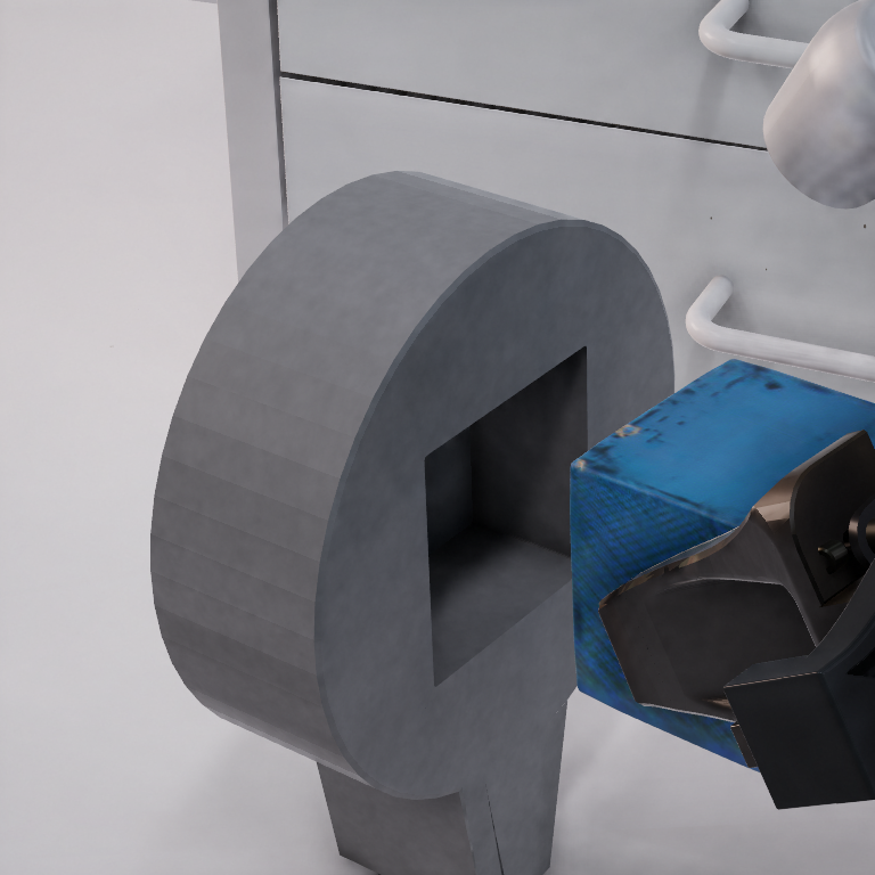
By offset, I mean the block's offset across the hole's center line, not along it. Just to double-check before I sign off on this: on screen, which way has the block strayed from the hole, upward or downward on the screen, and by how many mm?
Upward, 8.1 mm
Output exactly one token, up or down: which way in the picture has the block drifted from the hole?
up
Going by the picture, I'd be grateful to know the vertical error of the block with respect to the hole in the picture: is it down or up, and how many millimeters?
Up, 8.1 mm
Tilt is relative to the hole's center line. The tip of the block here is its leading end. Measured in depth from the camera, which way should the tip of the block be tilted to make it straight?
Toward the camera
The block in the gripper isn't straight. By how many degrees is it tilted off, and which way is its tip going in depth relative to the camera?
4°, tip away from the camera
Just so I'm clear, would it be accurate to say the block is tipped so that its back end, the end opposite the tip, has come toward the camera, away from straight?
Yes
